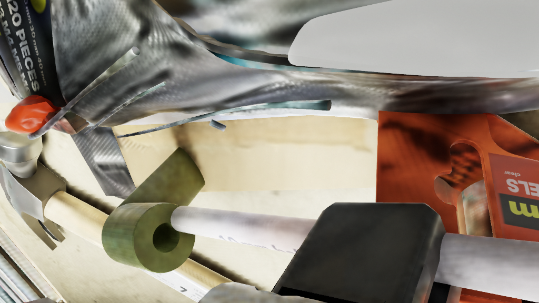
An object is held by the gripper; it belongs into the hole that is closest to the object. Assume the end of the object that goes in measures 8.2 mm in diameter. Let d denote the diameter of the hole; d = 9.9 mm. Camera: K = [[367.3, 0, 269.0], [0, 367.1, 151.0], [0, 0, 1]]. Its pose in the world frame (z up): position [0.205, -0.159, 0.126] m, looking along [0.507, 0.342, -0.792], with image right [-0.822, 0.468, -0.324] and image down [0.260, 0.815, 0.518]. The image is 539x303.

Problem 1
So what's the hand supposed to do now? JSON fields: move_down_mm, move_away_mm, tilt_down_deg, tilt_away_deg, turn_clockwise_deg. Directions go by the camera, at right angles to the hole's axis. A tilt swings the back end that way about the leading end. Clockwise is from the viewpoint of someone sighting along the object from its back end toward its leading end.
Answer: {"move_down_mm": 6.5, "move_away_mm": 0.0, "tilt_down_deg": -3, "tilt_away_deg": -1, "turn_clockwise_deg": 0}
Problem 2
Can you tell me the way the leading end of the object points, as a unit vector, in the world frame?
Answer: [0.95, -0.04, -0.31]
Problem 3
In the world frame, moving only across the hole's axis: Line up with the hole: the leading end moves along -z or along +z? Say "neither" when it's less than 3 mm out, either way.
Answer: +z
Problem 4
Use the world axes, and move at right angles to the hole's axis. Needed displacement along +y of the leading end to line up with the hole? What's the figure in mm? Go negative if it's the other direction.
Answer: 4
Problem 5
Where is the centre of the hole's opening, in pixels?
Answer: (166, 237)
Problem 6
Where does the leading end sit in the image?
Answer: (181, 218)
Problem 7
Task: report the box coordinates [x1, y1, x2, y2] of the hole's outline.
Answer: [152, 222, 179, 252]
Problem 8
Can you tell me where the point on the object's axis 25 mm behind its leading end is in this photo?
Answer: (229, 225)
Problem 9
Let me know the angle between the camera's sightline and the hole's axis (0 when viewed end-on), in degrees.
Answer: 29
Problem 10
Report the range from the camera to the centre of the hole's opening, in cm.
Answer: 13.0 cm
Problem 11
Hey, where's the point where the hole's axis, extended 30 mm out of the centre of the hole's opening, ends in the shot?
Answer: (220, 244)
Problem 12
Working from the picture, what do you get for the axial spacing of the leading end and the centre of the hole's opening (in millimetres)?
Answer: 8
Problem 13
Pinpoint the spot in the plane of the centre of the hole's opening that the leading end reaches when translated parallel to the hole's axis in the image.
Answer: (169, 217)
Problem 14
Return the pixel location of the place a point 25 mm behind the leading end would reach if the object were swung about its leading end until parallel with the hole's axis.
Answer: (229, 221)
